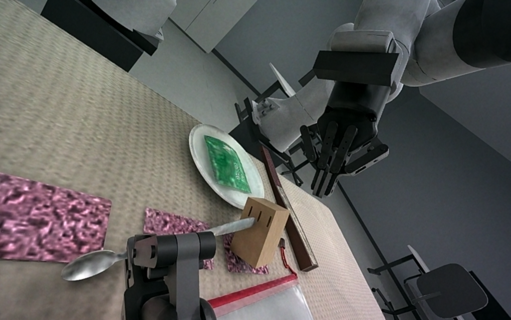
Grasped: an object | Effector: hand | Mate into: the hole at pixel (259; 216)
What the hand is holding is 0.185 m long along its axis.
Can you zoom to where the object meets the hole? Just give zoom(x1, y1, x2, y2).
zoom(220, 180, 320, 280)
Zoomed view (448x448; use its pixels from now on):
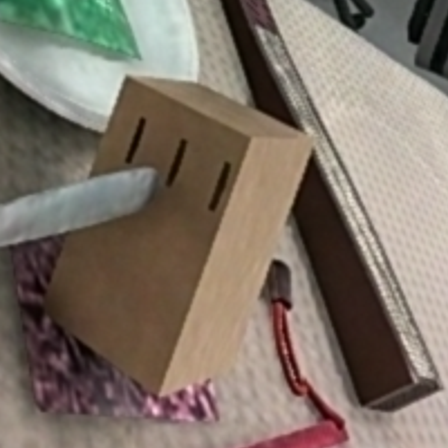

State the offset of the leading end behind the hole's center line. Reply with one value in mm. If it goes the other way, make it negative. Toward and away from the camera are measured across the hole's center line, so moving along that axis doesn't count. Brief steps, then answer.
Leading end at [159, 184], hole at [177, 163]
Gap along the axis ≈ 4.2 mm
Pushed straight in, it lands at [167, 184]
Its miss has a component of 10.1 px away from the viewer
Scale that way ≈ 3.03 px/mm
Offset = 10.1 / 3.03 = 3.3 mm
So: 3.3

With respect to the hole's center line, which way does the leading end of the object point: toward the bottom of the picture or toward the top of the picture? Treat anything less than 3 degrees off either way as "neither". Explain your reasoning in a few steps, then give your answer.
Leading end at [159, 184]
50 mm back along its center line: [25, 219]
If it were straight, that would be at [44, 190]
The difference has a component of 28.3 px toward the bottom of the picture
At about 4.39 px/mm, that's 28.3 / 4.39 = 6.4 mm
Its back end leans asin(6.4 / 50) = 7° that way, so its leading end points toward the top of the picture
So: Up

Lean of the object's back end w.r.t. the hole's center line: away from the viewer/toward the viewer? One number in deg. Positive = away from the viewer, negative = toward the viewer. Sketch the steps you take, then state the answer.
Leading end at [159, 184]
50 mm back along its center line: [25, 219]
If it were straight, that would be at [44, 190]
The difference has a component of 22.2 px away from the viewer
At about 3.27 px/mm, that's 22.2 / 3.27 = 6.8 mm
Its back end leans asin(6.8 / 50) = 8° that way, so its leading end points toward the viewer
So: 8

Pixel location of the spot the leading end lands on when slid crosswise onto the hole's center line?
[169, 163]
